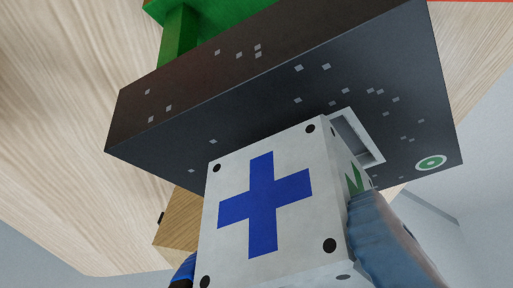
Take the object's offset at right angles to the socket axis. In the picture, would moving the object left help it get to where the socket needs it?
No
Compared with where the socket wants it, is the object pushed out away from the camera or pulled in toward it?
Pulled in
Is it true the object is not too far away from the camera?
Yes
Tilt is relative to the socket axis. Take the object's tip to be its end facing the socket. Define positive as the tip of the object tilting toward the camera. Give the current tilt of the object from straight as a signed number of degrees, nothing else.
-8
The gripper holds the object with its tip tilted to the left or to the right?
The tip is tilted to the right.
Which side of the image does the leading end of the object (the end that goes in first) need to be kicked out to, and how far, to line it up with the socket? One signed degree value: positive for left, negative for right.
3°
